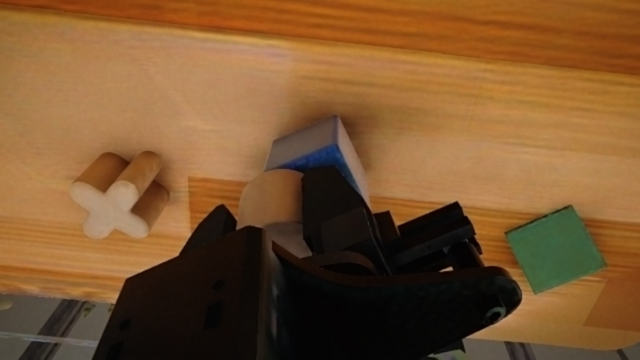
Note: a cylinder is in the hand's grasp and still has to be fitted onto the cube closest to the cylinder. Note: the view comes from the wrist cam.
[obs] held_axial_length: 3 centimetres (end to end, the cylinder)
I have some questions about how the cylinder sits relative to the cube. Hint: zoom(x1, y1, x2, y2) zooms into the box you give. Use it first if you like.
zoom(90, 20, 410, 340)
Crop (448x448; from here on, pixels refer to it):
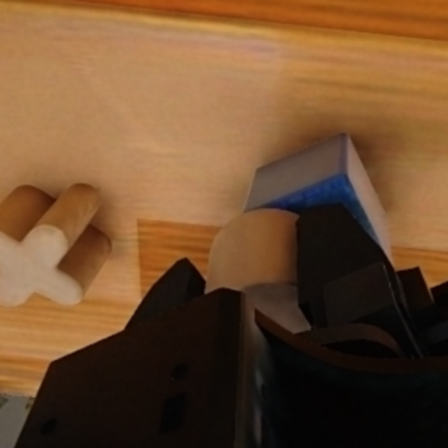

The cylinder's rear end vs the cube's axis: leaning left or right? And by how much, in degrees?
7 degrees right

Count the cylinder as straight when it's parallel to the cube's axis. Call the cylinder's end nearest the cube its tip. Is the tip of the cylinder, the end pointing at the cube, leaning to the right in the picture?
No

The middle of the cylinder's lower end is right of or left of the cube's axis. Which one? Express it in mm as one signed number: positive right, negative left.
-11.4

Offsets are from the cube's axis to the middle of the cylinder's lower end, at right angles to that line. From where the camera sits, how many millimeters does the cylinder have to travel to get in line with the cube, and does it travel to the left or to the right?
11.4 mm, to the right

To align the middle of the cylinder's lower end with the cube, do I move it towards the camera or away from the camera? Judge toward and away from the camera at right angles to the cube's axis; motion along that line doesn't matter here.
Towards

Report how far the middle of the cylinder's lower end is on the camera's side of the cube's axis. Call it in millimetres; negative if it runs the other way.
-3.9

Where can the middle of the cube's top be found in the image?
[317, 247]

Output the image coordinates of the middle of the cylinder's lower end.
[269, 258]

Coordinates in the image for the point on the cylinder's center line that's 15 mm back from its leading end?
[270, 295]

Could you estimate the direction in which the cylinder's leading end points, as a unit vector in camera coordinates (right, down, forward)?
[-0.08, -0.50, 0.86]

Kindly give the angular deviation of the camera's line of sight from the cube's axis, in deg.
32

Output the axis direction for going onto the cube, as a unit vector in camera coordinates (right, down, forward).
[0.05, -0.50, 0.87]

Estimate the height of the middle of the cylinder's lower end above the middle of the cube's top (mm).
2.4

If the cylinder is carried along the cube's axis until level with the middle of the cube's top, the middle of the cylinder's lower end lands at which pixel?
[270, 253]

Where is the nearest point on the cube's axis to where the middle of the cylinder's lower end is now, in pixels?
[317, 253]

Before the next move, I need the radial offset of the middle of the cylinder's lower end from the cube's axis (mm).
12.0
